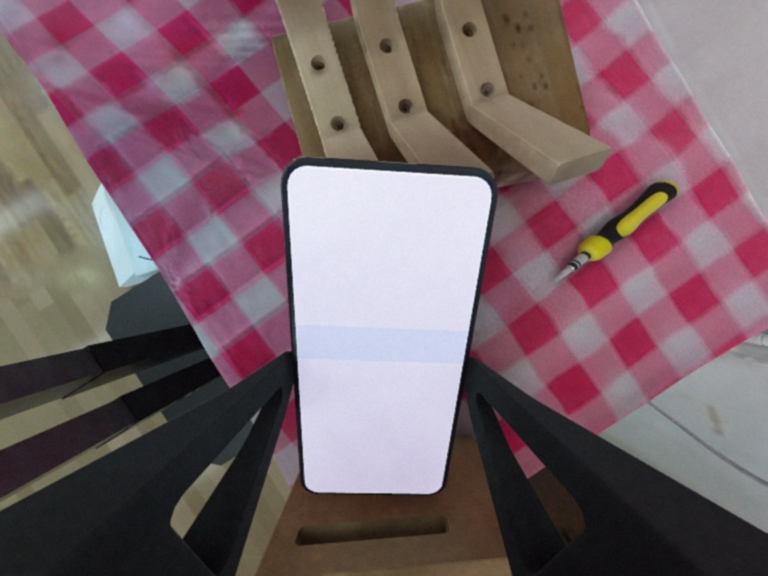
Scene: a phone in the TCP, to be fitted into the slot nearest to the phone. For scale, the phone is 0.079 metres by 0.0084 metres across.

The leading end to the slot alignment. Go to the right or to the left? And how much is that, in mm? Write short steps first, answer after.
Leading end at (373, 488), slot at (372, 529)
Gap along the axis ≈ 15.5 mm
Pushed straight in, it lands at (375, 515)
Its miss has a component of 3.5 px to the right
Scale that way ≈ 1.86 px/mm
Offset = 3.5 / 1.86 = 1.9 mm
Answer: 1.9 mm left

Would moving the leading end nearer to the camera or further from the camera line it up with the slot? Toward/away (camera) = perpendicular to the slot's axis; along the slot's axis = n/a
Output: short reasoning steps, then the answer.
Leading end at (373, 488), slot at (372, 529)
Gap along the axis ≈ 15.5 mm
Pushed straight in, it lands at (375, 515)
Its miss has a component of 13.1 px further from the camera
Scale that way ≈ 1.86 px/mm
Offset = 13.1 / 1.86 = 7.0 mm
Answer: nearer

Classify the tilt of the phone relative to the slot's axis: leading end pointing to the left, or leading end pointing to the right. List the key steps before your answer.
Leading end at (373, 488)
50 mm back along its center line: (377, 417)
If it were straight, that would be at (367, 400)
The difference has a component of 8.3 px to the right
At about 1.91 px/mm, that's 8.3 / 1.91 = 4.3 mm
Its back end leans asin(4.3 / 50) = 5° that way, so its leading end points to the left
Answer: left

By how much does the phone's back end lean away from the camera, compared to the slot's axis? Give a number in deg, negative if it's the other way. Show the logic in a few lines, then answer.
If it were straight, the phone would be seen about 49° from end-on
It's seen about 33° from end-on
Its back end leans 49 - 33 = 16° nearer to the camera, so its leading end points further from the camera
Answer: -16

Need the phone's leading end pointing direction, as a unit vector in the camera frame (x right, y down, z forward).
[-0.05, 0.96, 0.28]
